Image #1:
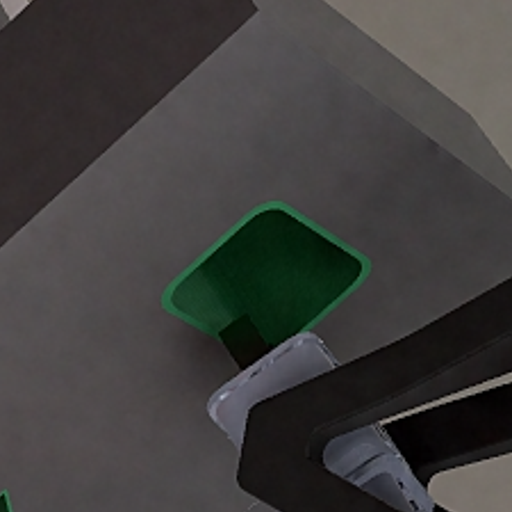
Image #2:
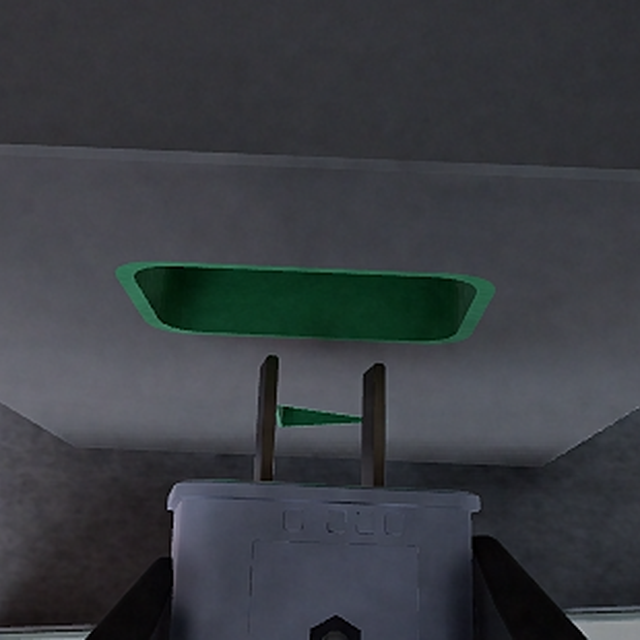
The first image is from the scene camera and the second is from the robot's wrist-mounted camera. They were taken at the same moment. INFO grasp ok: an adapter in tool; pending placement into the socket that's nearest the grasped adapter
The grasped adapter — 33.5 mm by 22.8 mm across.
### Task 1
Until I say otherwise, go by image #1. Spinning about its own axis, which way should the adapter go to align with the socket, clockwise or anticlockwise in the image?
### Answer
It should go anticlockwise.

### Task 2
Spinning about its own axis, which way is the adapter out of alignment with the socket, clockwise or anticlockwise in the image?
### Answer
It's out clockwise.

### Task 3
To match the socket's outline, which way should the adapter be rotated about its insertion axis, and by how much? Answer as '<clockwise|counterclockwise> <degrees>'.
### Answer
counterclockwise 11

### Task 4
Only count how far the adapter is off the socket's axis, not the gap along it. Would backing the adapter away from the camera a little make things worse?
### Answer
Yes

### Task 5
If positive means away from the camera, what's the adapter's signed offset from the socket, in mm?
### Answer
+4 mm

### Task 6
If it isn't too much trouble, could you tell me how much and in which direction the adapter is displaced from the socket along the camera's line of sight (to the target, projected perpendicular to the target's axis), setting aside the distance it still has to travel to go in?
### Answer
4 mm away from the camera

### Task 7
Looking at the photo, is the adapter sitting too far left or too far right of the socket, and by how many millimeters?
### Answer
Too far left, 9 mm

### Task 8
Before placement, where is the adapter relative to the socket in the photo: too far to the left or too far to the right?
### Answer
It's too far to the left.

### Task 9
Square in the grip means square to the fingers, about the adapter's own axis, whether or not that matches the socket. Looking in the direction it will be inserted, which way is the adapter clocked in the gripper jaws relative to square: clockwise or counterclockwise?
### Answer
Clockwise

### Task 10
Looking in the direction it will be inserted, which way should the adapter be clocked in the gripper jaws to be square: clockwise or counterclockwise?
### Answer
Counterclockwise

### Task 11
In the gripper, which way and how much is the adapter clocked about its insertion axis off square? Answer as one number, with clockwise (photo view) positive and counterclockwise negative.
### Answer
12°
